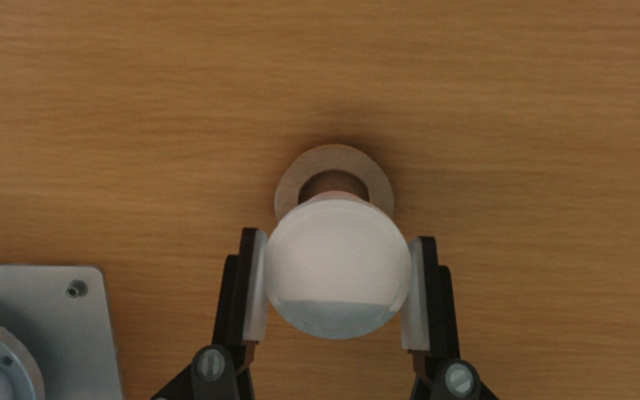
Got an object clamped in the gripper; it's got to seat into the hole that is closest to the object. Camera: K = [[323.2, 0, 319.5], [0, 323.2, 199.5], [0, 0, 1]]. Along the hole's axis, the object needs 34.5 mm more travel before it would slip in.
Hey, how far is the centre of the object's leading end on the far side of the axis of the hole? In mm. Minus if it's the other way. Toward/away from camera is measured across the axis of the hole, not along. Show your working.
Leading end at (335, 232), hole at (334, 207)
Gap along the axis ≈ 34.5 mm
Pushed straight in, it lands at (334, 214)
Its miss has a component of 6.7 px further from the camera
Scale that way ≈ 1.54 px/mm
Offset = 6.7 / 1.54 = 4.4 mm
So: 4.4
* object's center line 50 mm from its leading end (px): (336, 272)
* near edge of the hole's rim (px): (332, 169)
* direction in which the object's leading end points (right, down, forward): [0.04, -0.21, 0.98]
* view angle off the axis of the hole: 15 deg
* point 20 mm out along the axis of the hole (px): (334, 216)
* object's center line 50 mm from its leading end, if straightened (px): (337, 275)
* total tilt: 2 deg
